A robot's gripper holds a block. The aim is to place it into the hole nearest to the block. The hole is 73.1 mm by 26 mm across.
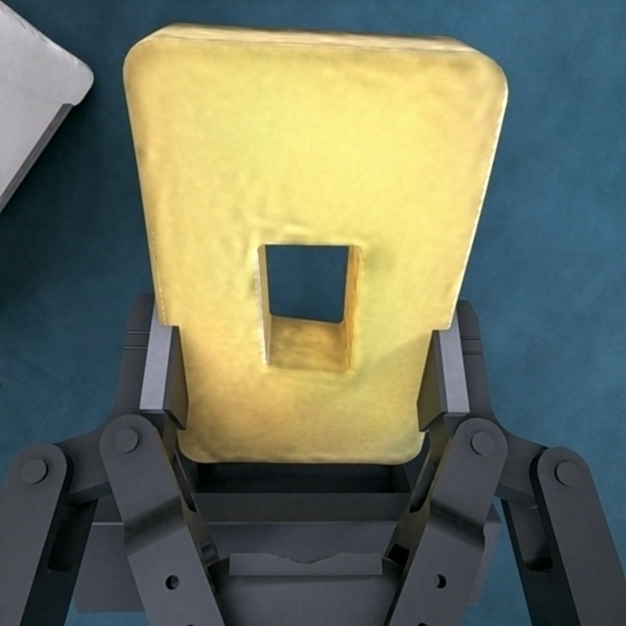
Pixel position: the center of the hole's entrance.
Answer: (298, 464)

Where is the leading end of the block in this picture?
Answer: (300, 435)

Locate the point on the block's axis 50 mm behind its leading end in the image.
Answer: (306, 307)

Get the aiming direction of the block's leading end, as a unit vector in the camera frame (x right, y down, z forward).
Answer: [-0.04, 0.82, 0.57]

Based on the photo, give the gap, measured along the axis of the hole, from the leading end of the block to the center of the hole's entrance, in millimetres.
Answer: 16.4 mm

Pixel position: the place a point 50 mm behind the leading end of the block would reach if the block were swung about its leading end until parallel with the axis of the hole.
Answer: (308, 293)

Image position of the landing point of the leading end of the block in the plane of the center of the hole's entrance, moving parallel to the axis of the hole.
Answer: (298, 473)

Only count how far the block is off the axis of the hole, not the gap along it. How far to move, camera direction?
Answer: 4.4 mm away from the camera.

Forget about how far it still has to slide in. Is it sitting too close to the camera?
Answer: Yes

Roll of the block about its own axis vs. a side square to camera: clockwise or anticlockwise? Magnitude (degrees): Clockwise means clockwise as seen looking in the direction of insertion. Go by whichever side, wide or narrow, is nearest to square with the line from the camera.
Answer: anticlockwise, 2°

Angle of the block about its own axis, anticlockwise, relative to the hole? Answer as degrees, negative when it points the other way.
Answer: -1

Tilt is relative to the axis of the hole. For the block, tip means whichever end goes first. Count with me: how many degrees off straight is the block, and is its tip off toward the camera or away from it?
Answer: 9 degrees, away from the camera.

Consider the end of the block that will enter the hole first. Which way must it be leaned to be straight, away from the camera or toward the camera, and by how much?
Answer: Toward the camera, 9°

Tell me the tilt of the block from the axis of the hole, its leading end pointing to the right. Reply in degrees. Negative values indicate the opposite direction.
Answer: 0
